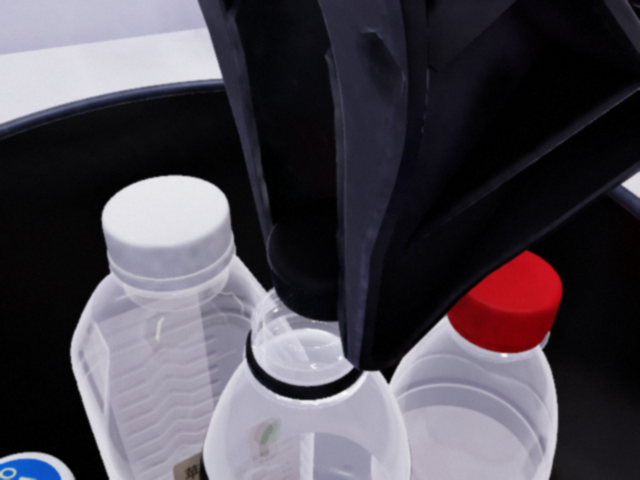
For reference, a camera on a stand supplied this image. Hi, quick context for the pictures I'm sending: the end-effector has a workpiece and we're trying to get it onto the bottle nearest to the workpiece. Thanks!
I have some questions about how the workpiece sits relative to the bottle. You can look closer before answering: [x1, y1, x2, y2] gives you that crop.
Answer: [200, 160, 470, 430]
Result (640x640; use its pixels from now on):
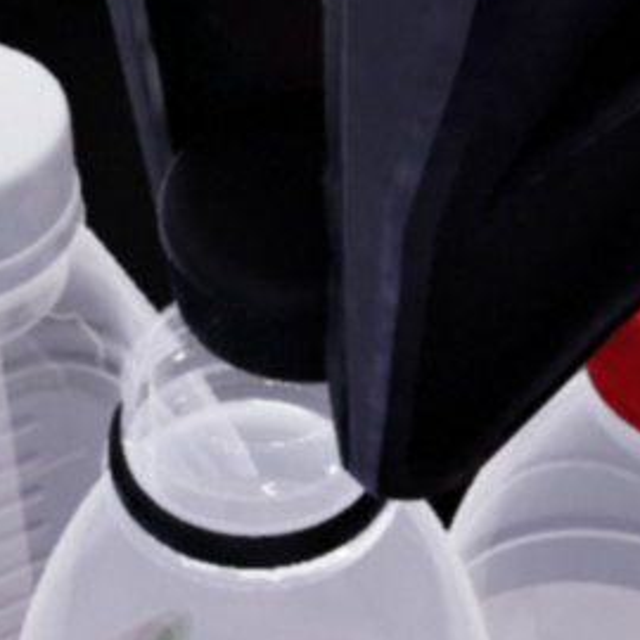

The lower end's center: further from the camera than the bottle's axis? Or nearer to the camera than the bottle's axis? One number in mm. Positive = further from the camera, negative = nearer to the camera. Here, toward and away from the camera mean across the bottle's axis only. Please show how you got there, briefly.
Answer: Lower end at [324, 265], bottle at [256, 359]
Gap along the axis ≈ 9.5 mm
Pushed straight on, it lands at [321, 335]
Its miss has a component of 26.5 px further from the camera
Scale that way ≈ 6.89 px/mm
Offset = 26.5 / 6.89 = 3.8 mm
Final answer: 3.8

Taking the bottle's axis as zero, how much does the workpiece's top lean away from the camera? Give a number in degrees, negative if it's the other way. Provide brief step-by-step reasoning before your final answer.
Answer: If it were straight, the workpiece would be seen about 49° from end-on
It's seen about 44° from end-on
Its top leans 49 - 44 = 5° nearer to the camera, so its lower end points further from the camera
Final answer: -5
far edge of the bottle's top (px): [261, 277]
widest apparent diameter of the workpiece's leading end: 306 px
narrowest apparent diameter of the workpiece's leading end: 219 px
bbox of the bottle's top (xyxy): [133, 278, 379, 453]
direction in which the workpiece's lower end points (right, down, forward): [0.12, 0.73, 0.67]
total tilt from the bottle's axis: 10 deg
